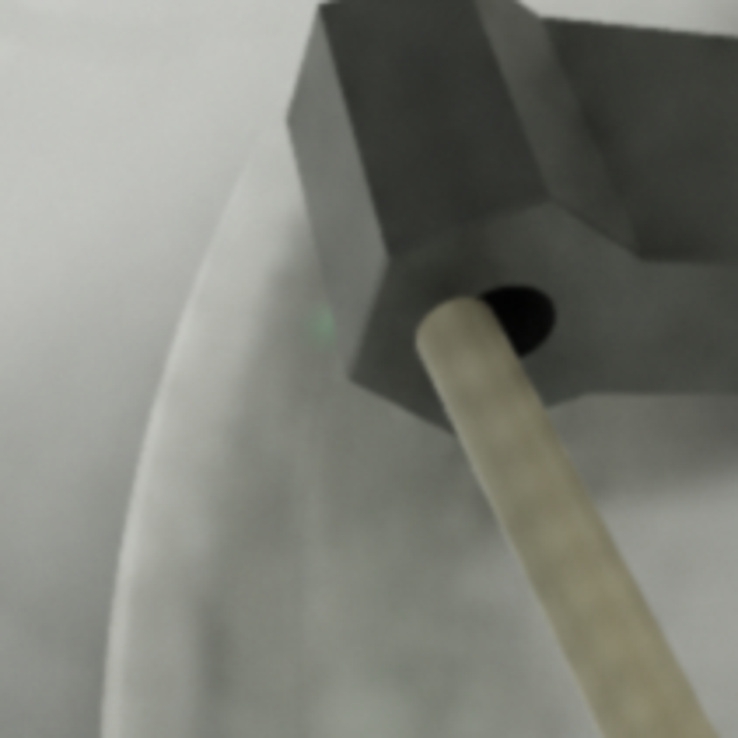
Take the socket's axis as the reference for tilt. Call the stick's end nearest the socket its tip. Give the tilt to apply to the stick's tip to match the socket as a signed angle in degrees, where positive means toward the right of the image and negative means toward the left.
+7°
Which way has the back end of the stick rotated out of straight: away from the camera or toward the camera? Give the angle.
Toward the camera, 2°
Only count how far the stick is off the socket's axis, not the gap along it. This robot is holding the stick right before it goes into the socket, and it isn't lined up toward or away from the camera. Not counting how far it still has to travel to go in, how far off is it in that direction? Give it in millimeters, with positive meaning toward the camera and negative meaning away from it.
+4 mm
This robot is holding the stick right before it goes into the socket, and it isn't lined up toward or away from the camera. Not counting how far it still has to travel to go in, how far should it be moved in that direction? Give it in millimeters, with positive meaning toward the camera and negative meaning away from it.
-4 mm
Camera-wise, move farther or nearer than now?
Farther
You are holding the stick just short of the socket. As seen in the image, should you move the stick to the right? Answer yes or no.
Yes
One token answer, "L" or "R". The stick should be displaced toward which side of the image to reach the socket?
R
